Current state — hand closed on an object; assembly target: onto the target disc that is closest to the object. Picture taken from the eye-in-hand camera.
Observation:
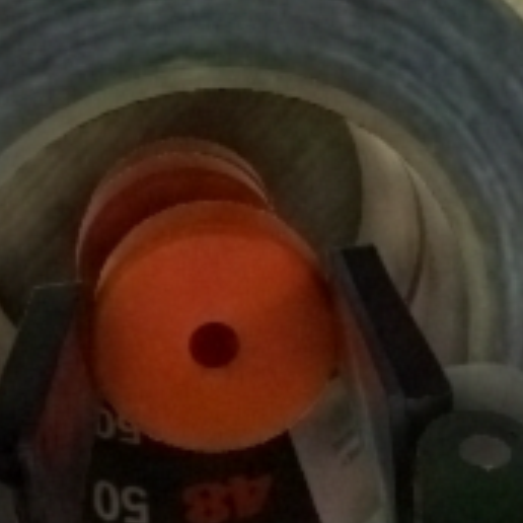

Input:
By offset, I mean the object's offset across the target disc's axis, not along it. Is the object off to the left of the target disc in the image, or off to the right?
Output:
It's off to the right.
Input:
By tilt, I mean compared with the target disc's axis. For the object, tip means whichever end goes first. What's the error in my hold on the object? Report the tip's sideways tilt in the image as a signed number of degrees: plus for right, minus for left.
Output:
8°
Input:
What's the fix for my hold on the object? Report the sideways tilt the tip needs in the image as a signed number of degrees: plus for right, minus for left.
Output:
-8°
